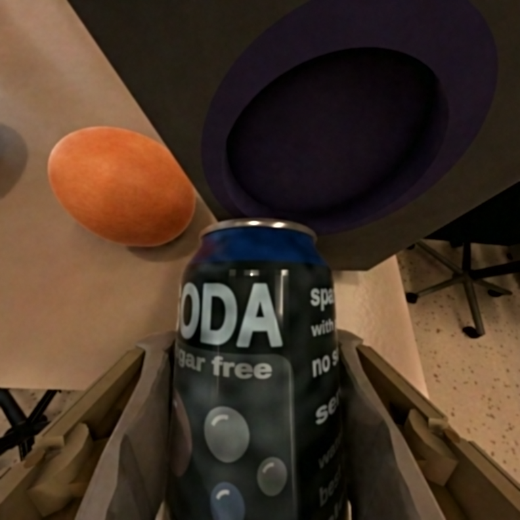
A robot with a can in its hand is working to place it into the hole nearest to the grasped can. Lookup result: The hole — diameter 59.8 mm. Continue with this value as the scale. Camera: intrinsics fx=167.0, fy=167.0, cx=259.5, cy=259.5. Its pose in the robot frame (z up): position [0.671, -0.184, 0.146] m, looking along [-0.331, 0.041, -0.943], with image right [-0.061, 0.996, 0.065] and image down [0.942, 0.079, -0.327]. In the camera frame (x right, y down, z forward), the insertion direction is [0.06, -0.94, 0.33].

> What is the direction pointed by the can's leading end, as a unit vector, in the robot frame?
[-0.98, -0.06, 0.17]

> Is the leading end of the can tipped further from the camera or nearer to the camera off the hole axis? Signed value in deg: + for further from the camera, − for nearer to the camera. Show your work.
If it were straight, the can would be seen about 64° from end-on
It's seen about 74° from end-on
Its tail end leans 74 - 64 = 10° further from the camera, so its leading end points nearer to the camera
=> -10

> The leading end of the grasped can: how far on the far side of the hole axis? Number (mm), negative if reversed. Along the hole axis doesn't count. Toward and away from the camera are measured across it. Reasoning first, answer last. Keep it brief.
Leading end at (258, 240), hole at (314, 186)
Gap along the axis ≈ 5.5 mm
Pushed straight in, it lands at (258, 230)
Its miss has a component of 40.9 px further from the camera
Scale that way ≈ 1.44 px/mm
Offset = 40.9 / 1.44 = 28.4 mm
=> 28.4

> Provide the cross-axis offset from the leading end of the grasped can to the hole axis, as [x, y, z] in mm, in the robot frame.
[0.0, 16.5, 31.5]
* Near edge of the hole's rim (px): (352, 48)
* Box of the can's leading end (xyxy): [199, 217, 316, 251]
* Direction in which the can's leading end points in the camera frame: [0.01, -0.99, 0.16]
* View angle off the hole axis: 48 deg
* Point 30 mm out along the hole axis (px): (319, 276)
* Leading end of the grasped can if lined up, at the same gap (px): (315, 200)
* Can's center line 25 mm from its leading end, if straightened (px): (254, 291)
